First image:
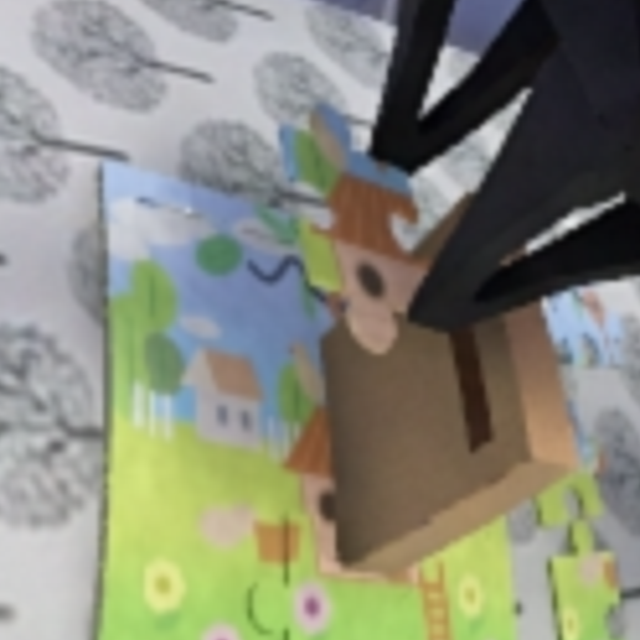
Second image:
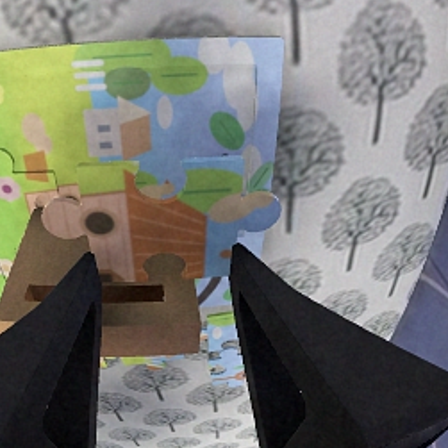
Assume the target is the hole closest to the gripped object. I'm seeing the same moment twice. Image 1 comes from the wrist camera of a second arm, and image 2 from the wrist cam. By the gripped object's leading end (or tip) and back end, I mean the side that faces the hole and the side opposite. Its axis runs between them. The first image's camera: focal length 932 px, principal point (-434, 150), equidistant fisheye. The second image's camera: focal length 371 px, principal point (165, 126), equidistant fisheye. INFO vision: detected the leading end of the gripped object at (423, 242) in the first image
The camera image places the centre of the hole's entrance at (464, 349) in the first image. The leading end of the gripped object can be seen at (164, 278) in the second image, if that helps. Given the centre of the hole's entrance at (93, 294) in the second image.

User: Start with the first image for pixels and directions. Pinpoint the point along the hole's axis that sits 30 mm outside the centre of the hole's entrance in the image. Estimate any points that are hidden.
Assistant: (378, 323)
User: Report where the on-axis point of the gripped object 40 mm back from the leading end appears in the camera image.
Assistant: (302, 198)
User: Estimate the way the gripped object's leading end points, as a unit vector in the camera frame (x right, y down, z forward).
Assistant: [0.95, 0.26, -0.18]
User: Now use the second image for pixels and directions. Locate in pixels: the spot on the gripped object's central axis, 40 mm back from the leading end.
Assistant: (162, 168)
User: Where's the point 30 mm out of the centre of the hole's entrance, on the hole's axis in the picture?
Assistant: (79, 226)
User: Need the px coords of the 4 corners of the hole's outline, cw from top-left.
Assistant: (28, 284), (163, 284), (164, 301), (23, 300)
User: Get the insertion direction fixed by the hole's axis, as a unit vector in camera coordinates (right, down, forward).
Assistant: [0.01, 0.92, 0.40]
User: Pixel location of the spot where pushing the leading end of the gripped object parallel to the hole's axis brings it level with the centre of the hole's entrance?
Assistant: (165, 299)
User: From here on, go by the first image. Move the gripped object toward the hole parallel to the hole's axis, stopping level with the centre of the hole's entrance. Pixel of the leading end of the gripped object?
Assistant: (451, 252)
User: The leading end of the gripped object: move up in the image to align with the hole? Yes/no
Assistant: no
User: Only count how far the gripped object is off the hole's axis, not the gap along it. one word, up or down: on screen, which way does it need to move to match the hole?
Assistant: down
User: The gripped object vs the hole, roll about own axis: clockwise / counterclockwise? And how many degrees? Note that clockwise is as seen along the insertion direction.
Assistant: clockwise, 1°
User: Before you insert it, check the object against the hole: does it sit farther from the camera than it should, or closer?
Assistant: Farther
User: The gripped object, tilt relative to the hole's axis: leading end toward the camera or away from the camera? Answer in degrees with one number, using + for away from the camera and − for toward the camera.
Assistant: 0
